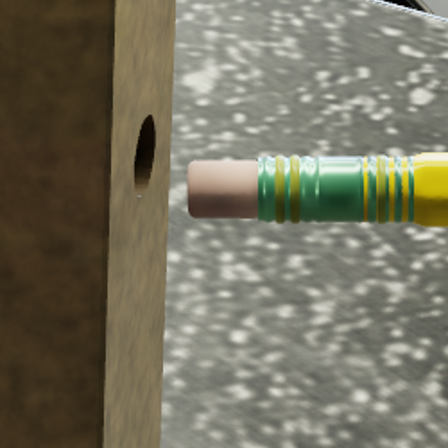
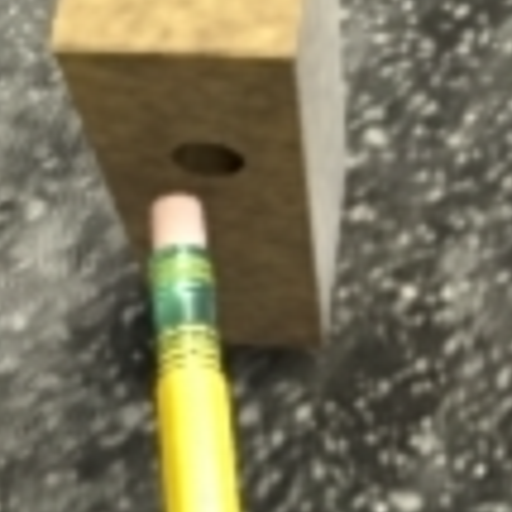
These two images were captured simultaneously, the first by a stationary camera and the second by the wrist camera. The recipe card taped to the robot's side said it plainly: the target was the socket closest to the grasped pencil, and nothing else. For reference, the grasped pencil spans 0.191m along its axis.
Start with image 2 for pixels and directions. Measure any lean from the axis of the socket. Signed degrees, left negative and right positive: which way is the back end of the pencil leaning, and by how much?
+11°
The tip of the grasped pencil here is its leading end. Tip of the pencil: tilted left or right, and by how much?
Left by 11°
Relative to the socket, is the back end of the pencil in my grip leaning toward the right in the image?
Yes
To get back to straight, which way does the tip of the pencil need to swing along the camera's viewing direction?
Toward the camera
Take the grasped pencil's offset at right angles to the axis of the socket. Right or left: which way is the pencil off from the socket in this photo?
It's off to the left.
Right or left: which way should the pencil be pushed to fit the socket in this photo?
It should be pushed to the right.
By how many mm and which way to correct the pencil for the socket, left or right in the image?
3.0 mm right
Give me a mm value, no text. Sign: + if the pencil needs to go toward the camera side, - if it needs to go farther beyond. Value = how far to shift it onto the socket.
2.4
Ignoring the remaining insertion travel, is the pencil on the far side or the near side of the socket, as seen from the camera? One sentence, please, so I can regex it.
It is on the far side.
